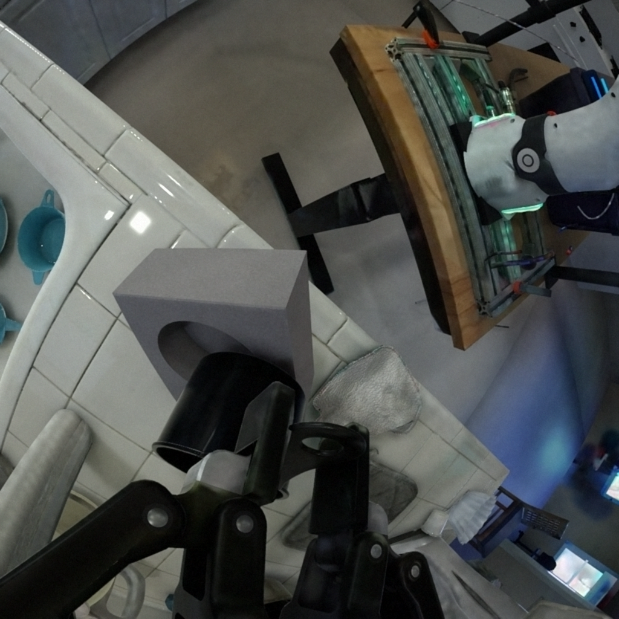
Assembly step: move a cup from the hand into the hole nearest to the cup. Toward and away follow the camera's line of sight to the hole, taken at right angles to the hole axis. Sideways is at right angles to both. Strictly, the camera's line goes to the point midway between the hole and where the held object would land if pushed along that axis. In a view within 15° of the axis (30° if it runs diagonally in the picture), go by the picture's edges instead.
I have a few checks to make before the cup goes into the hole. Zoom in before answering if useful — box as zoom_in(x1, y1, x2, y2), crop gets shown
zoom_in(110, 220, 410, 520)
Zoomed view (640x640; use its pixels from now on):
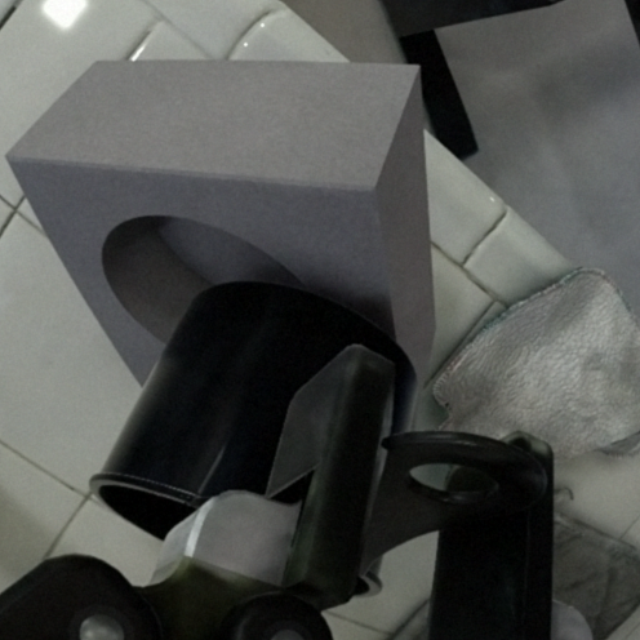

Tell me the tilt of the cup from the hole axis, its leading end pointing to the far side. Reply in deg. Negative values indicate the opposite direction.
-2

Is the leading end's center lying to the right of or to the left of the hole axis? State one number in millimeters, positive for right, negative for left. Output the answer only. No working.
29.6

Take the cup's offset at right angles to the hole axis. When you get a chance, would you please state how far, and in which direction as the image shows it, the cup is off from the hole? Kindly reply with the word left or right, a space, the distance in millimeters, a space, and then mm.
right 29.6 mm
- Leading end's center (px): [301, 353]
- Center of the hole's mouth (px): [210, 307]
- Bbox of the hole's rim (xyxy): [101, 215, 330, 379]
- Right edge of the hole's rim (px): [325, 358]
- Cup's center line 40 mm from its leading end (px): [255, 477]
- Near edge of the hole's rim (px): [233, 234]
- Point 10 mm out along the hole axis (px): [198, 334]
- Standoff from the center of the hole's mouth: 3.7 mm
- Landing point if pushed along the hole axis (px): [304, 343]
